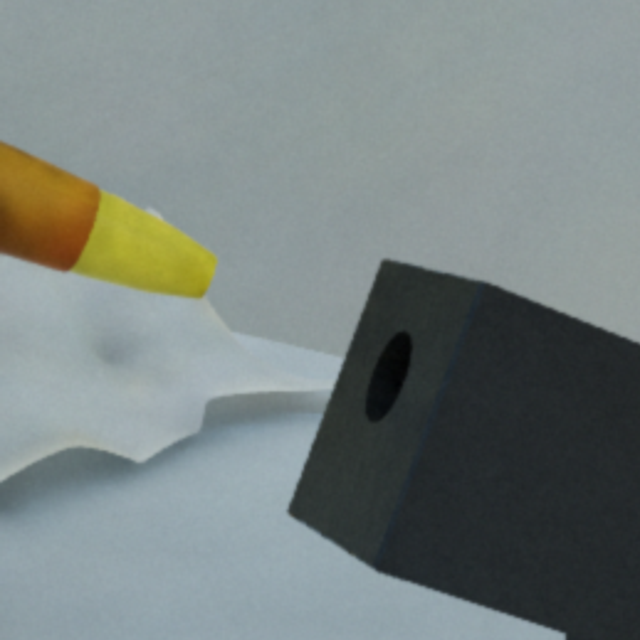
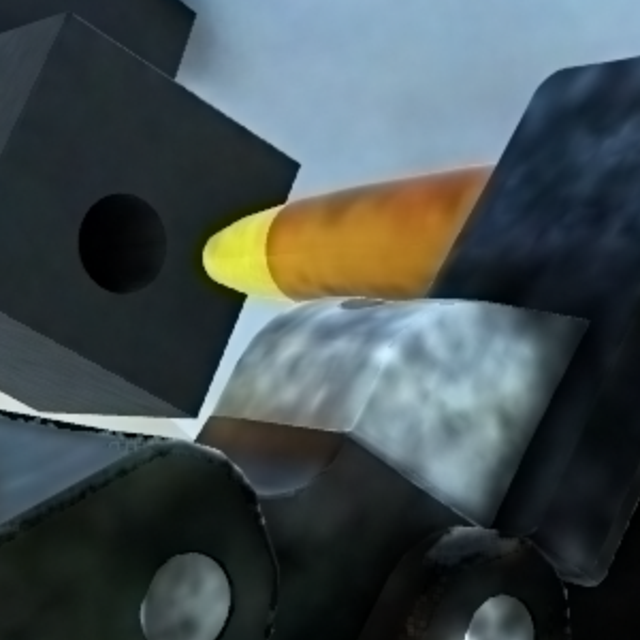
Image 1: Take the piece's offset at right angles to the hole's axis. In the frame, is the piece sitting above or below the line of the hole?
Above
